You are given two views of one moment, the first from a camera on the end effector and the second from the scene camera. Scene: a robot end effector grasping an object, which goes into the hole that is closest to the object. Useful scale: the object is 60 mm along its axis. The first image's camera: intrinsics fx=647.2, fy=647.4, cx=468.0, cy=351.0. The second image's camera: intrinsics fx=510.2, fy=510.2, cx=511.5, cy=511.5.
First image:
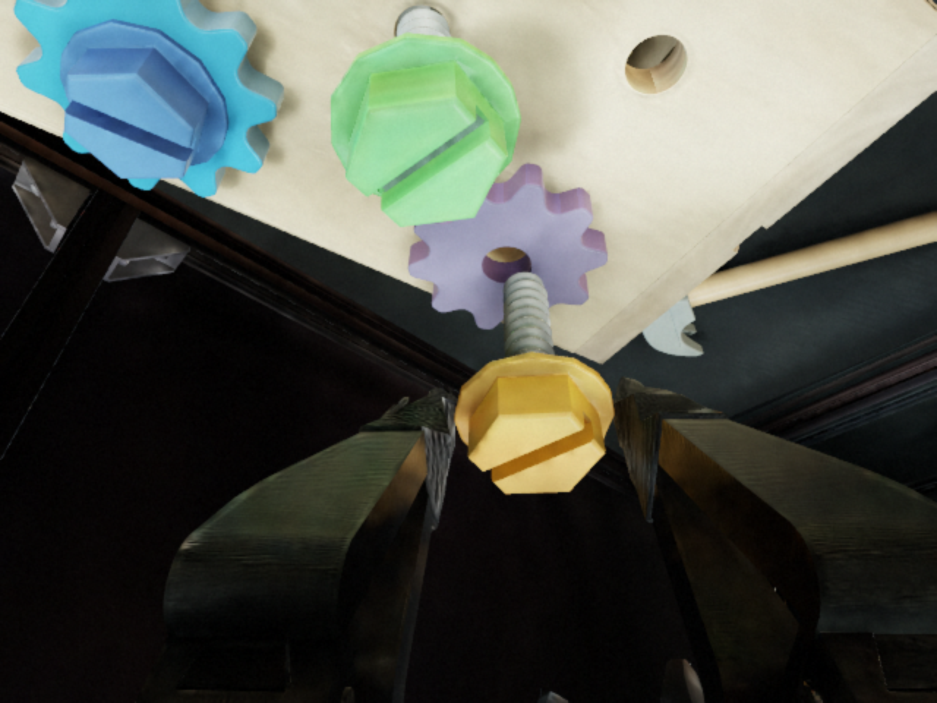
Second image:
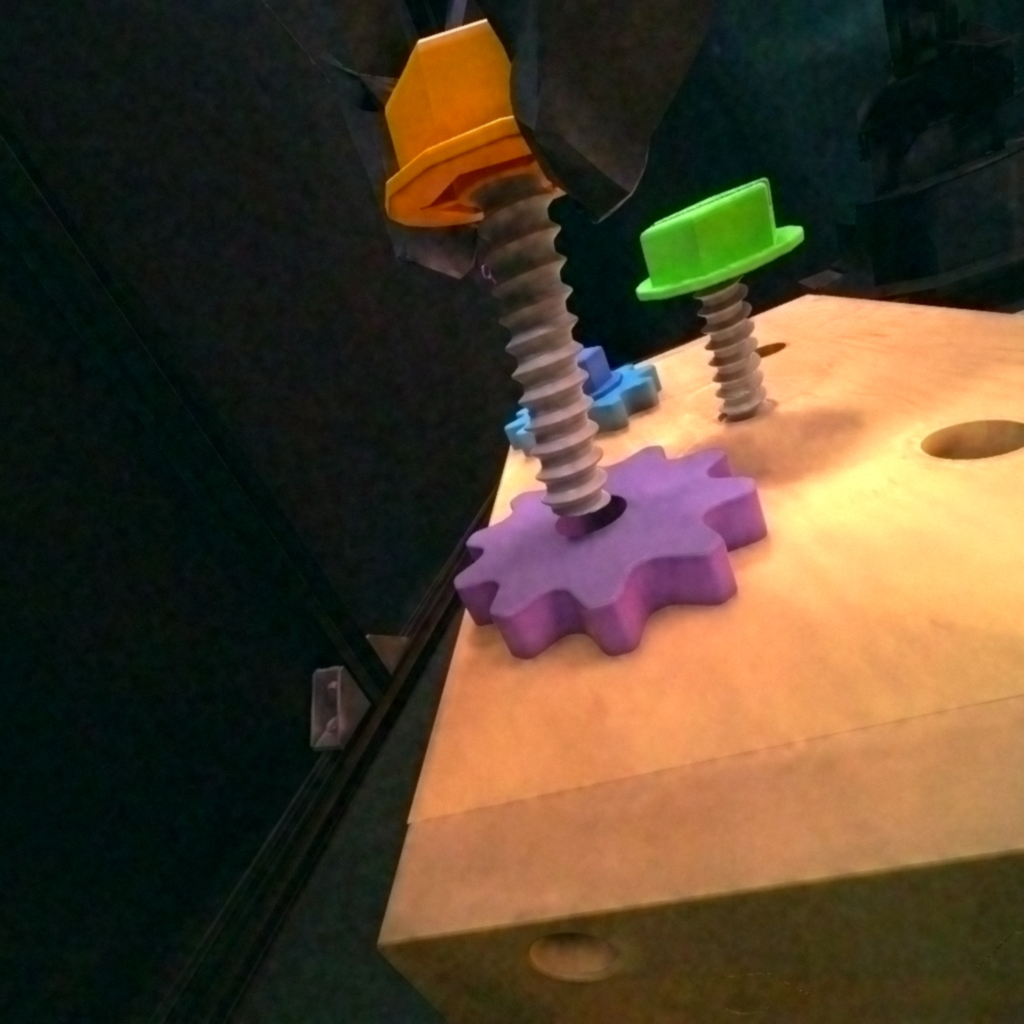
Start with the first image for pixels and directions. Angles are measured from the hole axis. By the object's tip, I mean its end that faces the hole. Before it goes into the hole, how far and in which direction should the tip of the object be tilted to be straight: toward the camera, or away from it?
11° toward the camera
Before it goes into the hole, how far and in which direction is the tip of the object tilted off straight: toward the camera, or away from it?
11° away from the camera
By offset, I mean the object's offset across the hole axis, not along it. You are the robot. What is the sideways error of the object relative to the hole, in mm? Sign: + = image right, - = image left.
+4.4 mm
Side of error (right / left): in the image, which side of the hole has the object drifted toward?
Right
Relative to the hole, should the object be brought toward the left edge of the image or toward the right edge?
It should be brought toward the left edge.
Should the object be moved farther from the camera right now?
No
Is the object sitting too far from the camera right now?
Yes
